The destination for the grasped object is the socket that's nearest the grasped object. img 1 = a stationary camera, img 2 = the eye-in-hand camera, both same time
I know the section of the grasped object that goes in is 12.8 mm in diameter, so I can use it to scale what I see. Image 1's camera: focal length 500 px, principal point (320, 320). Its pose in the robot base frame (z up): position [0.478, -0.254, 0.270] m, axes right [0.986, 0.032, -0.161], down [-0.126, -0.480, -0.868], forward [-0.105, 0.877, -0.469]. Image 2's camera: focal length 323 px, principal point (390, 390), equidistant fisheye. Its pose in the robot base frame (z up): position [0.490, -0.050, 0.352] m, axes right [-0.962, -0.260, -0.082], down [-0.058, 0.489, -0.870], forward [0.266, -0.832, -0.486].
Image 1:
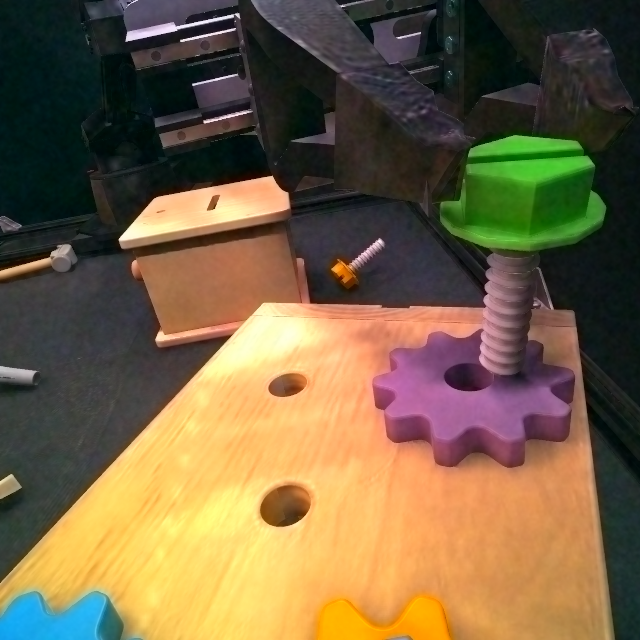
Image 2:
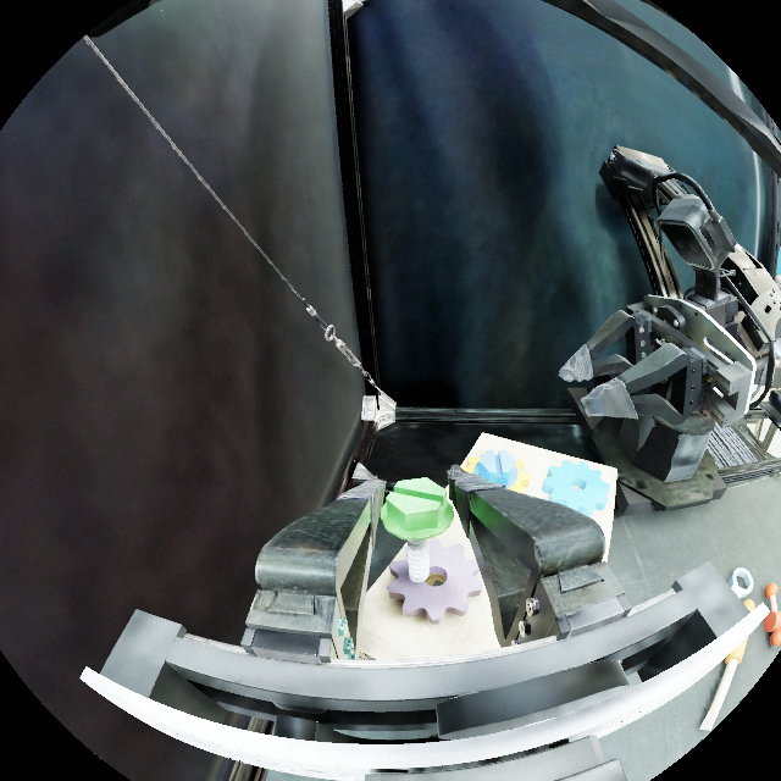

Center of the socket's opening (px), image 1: (468, 376)
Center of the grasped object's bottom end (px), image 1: (499, 364)
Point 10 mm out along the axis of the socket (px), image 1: (467, 346)
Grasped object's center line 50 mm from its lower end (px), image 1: (517, 198)
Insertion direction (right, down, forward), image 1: [0.16, 0.87, 0.47]
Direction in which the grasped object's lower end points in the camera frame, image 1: [0.13, 0.79, 0.60]
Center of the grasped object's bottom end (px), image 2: (419, 575)
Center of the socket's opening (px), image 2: (435, 576)
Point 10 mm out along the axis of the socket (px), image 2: (435, 567)
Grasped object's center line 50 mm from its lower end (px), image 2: (417, 510)
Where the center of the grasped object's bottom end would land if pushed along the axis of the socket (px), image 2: (419, 576)
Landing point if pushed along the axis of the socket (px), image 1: (499, 368)
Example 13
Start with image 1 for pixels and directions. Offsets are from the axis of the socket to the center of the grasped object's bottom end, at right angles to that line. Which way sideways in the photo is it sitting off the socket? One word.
right
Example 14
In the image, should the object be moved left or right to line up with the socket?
Left
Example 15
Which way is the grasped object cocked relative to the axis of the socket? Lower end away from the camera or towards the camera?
Away
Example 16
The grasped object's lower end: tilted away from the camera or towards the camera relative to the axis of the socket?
Away
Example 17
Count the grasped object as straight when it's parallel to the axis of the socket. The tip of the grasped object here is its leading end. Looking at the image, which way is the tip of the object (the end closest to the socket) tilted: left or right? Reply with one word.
left
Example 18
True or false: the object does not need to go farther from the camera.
True
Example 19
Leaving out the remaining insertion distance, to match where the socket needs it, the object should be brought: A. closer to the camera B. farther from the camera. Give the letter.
A
